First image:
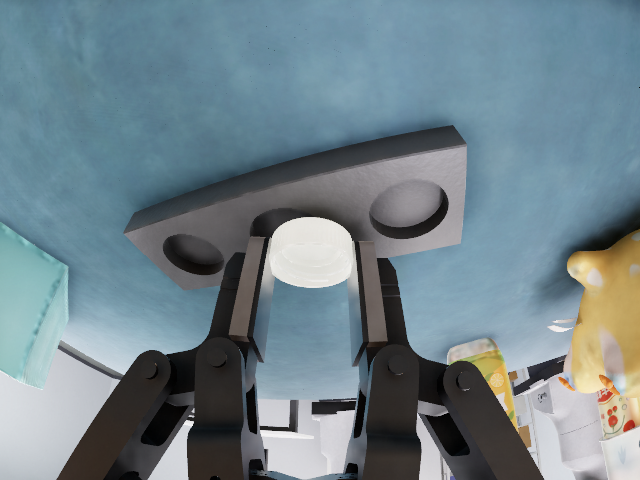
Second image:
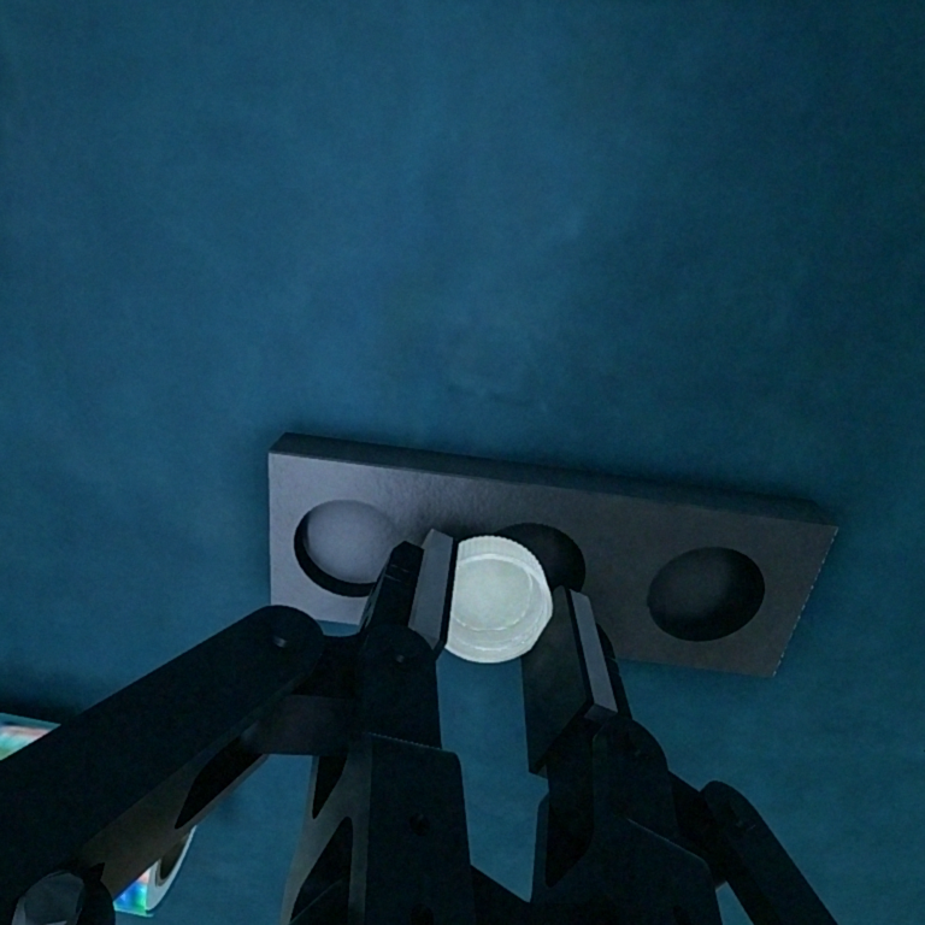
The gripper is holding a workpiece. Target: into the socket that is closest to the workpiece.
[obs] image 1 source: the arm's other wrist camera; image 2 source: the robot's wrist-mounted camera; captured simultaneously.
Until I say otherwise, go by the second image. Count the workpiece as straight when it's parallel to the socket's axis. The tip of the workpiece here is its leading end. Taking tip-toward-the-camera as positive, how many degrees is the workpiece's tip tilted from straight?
-3.7 degrees
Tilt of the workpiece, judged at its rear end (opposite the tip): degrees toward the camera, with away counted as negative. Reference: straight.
3.7°
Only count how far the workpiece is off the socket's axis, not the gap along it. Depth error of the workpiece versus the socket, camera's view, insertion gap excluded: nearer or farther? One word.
nearer
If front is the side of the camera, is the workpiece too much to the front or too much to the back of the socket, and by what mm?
Too much to the front, 0.8 mm.
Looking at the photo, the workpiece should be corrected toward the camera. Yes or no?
No
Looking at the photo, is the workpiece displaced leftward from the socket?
Yes
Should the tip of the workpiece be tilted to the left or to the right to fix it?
The tip should be tilted to the right.
